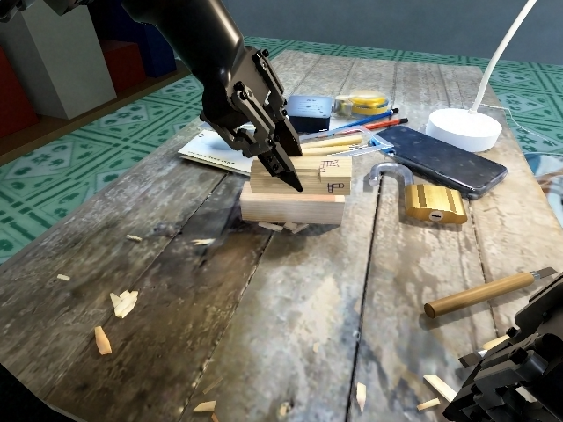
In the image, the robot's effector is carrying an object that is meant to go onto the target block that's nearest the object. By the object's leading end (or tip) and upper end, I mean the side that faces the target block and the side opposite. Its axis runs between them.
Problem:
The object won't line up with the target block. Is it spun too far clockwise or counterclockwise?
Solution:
It's spun 7° too far clockwise.
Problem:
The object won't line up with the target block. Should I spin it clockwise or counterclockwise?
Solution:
Spin it 7° counterclockwise.
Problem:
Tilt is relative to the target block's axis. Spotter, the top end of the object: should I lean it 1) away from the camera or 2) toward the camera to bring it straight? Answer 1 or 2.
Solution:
1
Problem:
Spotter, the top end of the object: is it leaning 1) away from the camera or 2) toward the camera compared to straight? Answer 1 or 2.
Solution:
2
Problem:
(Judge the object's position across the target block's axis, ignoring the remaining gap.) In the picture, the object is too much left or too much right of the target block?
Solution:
Too much right
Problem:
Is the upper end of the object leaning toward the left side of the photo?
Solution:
Yes
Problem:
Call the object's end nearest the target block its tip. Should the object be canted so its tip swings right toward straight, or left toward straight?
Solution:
Left
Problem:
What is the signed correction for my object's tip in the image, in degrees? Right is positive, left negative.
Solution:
-8°
